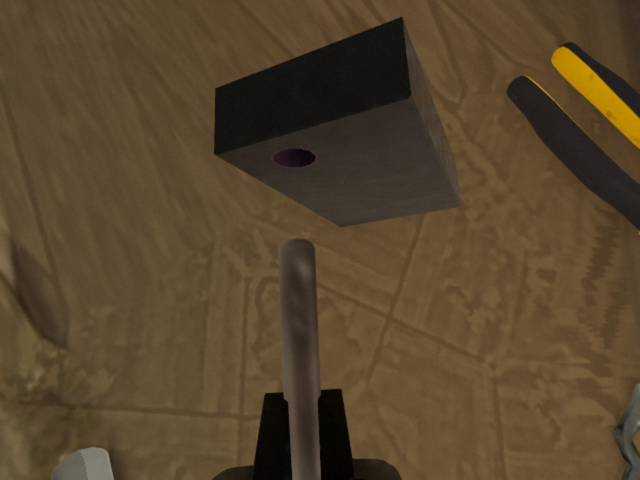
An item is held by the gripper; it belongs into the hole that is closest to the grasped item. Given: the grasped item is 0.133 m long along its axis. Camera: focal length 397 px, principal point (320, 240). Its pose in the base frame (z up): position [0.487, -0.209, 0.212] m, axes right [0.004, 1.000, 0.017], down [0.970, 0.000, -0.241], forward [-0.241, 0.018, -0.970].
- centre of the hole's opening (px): (294, 158)
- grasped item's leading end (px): (295, 238)
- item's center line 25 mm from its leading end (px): (299, 315)
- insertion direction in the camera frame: [-0.05, -0.97, 0.24]
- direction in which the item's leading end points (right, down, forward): [-0.05, -1.00, 0.03]
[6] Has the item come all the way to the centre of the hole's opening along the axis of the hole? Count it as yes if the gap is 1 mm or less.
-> no
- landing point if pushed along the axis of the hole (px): (293, 161)
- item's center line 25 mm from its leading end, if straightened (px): (298, 315)
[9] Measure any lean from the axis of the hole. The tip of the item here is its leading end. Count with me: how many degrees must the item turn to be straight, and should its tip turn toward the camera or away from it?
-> 12 degrees, away from the camera.
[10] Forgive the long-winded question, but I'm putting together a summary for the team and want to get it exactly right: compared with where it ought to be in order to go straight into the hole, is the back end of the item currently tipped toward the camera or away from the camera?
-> Away
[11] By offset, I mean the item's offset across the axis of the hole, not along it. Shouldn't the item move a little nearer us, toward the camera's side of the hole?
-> Yes
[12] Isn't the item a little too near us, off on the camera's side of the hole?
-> No
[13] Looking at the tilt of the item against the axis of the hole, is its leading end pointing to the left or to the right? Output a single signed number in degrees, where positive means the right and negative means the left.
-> -1
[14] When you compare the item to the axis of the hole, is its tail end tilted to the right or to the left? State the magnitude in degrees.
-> right, 1°
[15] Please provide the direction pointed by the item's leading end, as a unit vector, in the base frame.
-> [-0.98, -0.05, 0.21]
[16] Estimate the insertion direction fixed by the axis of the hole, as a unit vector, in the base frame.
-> [-1.00, -0.04, 0.00]
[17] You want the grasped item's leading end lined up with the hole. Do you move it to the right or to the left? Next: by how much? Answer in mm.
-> right, 0.5 mm
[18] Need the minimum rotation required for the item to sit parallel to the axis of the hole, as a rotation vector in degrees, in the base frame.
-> [1, -12, -1]
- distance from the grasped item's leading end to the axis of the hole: 2.5 mm
